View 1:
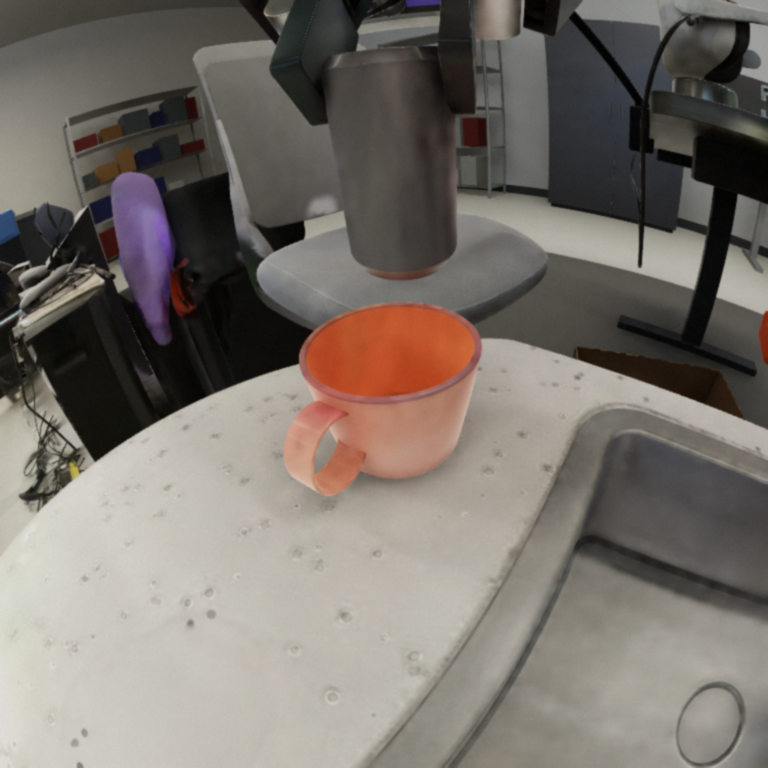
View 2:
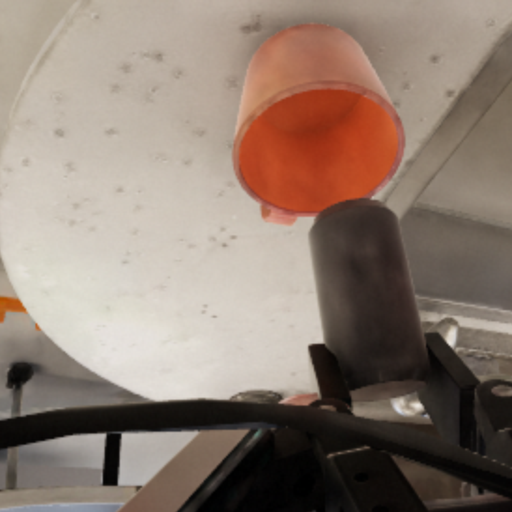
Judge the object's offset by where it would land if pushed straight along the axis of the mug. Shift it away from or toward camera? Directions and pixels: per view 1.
Away

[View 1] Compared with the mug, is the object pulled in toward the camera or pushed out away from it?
Pulled in

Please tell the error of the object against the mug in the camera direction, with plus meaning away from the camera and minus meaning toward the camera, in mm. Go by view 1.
-1 mm

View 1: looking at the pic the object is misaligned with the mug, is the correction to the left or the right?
to the left

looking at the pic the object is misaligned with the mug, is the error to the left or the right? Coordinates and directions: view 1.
to the right

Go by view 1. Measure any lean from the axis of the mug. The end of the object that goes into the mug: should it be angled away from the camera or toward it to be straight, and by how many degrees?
Toward the camera, 12°
